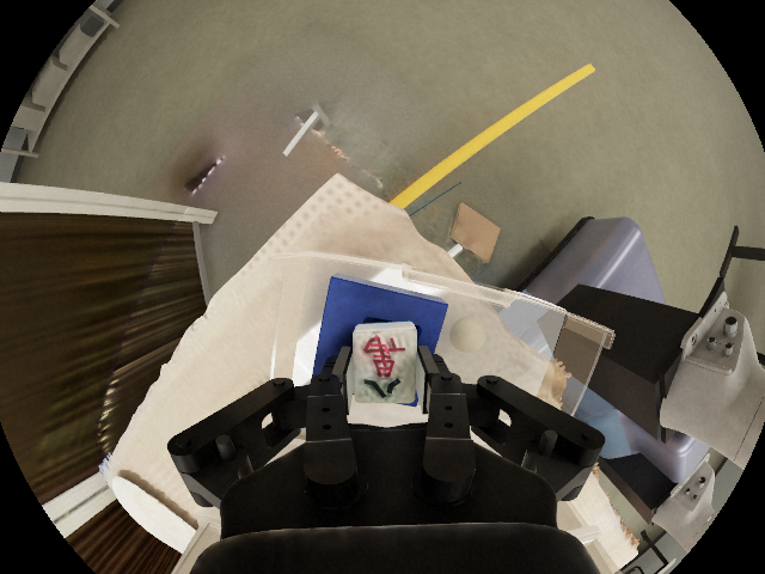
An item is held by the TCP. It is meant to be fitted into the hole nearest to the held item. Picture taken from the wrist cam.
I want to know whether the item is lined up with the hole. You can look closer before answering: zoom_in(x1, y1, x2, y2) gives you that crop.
zoom_in(310, 280, 440, 410)
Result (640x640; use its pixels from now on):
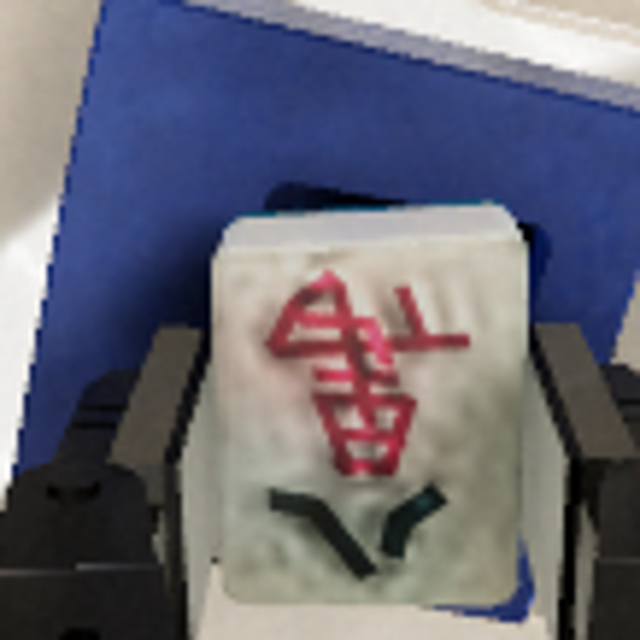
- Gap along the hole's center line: 1.8 mm
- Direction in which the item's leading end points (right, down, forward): [0.00, -0.09, 1.00]
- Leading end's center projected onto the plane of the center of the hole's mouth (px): (367, 371)
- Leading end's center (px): (367, 376)
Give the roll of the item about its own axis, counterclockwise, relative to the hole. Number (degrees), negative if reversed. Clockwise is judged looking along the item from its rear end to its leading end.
+14
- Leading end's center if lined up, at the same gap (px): (371, 376)
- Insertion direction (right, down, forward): [0.00, -0.14, 0.99]
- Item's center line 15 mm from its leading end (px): (369, 420)
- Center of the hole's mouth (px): (370, 371)
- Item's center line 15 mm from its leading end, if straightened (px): (369, 427)
